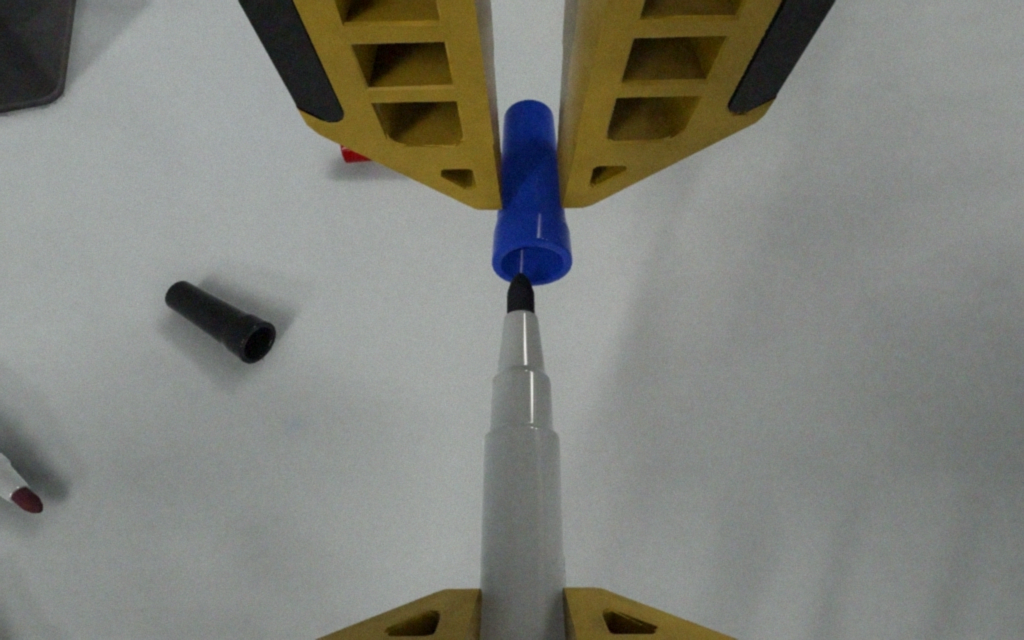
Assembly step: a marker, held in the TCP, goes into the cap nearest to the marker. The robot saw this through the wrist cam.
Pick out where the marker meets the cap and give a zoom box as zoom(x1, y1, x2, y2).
zoom(400, 180, 620, 400)
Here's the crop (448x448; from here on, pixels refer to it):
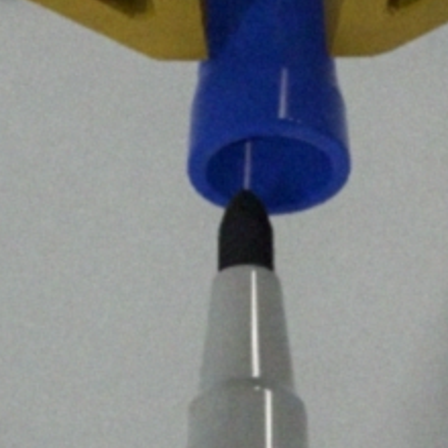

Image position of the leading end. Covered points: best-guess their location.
(245, 191)

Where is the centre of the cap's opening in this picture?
(269, 173)

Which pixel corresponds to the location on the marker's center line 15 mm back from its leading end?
(246, 352)

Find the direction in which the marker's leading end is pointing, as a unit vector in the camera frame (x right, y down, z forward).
[0.00, -0.87, 0.49]

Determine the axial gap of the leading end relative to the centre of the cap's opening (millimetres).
2

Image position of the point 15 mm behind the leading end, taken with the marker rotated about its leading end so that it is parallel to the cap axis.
(247, 352)

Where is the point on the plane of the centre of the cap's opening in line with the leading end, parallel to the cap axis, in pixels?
(245, 172)
